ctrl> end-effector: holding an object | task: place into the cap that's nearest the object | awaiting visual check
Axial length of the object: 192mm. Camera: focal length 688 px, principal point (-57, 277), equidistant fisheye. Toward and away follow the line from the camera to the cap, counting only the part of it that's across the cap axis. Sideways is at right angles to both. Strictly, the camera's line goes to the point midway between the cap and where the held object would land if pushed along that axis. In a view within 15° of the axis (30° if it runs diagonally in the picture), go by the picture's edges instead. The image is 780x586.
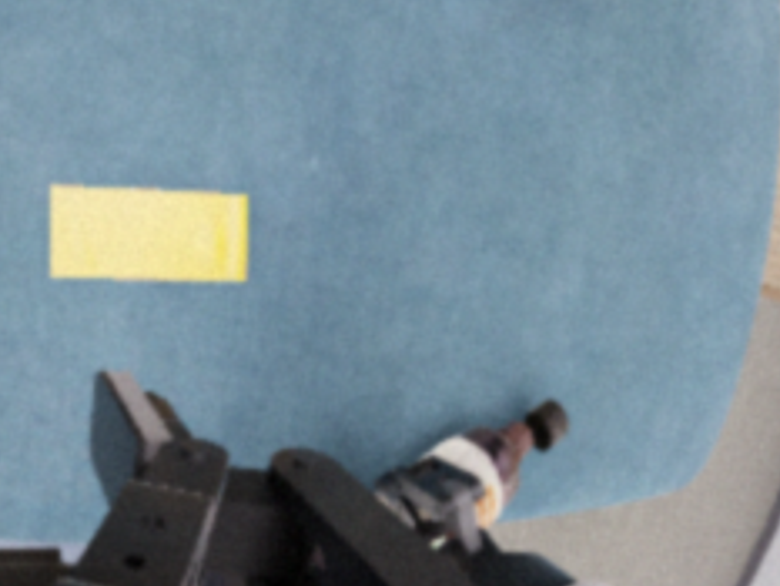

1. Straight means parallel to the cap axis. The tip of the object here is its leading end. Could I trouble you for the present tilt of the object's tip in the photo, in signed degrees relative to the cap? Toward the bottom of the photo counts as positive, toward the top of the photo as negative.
-5°
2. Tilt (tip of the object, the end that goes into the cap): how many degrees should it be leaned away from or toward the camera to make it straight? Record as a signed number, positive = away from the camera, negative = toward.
-8°
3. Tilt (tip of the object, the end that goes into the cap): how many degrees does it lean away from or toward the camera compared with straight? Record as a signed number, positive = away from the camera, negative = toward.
8°
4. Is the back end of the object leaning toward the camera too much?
Yes
